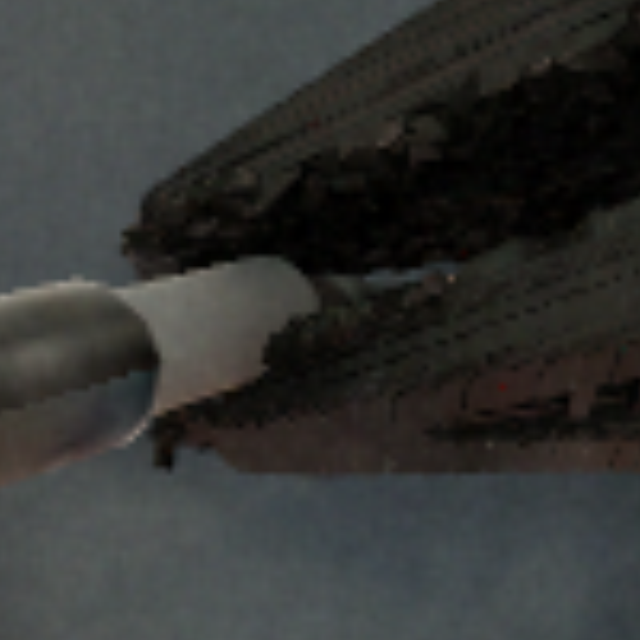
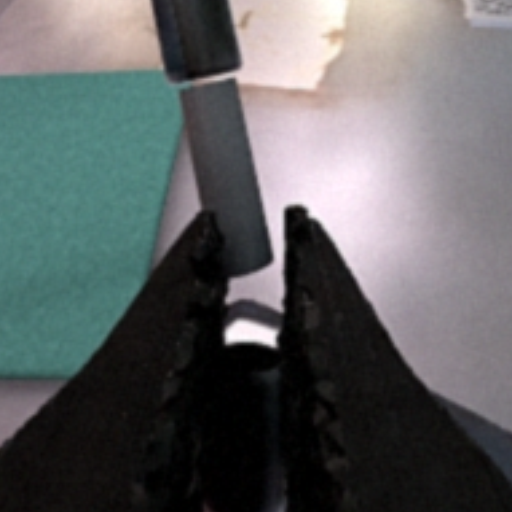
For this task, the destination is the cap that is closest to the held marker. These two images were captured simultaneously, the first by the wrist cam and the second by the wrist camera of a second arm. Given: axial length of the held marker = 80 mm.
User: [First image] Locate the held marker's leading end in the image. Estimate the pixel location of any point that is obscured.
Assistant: (265, 314)
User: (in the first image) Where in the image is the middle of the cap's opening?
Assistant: (306, 342)
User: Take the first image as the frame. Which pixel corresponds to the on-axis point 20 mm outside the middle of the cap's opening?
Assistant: (153, 308)
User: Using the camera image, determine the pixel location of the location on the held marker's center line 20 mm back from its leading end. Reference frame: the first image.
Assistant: (122, 355)
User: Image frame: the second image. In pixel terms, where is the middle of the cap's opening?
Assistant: (247, 357)
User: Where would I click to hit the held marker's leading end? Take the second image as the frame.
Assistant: (244, 266)
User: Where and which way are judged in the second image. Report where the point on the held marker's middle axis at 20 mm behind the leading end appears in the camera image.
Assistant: (212, 108)
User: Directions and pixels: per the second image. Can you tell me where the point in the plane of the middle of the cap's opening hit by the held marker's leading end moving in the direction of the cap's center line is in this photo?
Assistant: (239, 369)
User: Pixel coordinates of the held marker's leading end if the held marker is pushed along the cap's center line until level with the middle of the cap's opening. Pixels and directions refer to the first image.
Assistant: (351, 334)
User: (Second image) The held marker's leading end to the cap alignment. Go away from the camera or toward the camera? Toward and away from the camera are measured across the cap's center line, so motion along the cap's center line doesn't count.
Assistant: away
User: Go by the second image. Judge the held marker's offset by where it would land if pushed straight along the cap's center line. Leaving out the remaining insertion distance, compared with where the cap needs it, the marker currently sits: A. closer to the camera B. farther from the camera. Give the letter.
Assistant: A
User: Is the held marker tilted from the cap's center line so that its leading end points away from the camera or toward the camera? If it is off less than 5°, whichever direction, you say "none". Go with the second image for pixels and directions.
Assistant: none
